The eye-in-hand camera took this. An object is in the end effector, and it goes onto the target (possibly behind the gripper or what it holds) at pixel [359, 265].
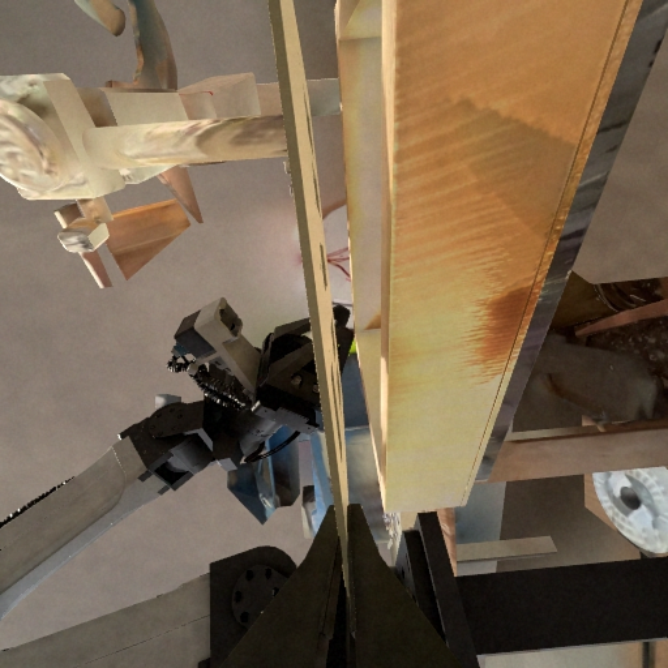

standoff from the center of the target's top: 18 mm

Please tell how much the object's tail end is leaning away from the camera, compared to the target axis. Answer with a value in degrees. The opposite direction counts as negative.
1
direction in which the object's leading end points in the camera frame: [0.99, -0.11, -0.03]

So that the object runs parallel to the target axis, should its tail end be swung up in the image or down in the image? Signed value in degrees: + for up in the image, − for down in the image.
1

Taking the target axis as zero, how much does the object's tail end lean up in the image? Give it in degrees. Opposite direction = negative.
-1
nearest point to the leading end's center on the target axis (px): [324, 269]
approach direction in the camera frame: [0.99, -0.10, -0.01]
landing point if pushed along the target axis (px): [361, 265]

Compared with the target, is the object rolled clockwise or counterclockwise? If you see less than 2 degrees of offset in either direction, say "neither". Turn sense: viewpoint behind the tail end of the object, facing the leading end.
counterclockwise
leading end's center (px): [324, 269]
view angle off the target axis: 85 degrees
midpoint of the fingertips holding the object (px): [346, 517]

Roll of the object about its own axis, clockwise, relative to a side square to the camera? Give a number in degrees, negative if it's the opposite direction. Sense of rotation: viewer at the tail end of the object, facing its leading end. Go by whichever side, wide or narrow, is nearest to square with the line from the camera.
3

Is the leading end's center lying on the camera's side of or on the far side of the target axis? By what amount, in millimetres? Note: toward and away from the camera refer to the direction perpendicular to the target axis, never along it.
Hard to tell from this view: somewhere between 31 mm to the camera's side and 1 mm to the camera's side. I'd look again from closer, or from another side.
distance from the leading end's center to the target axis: 8 mm
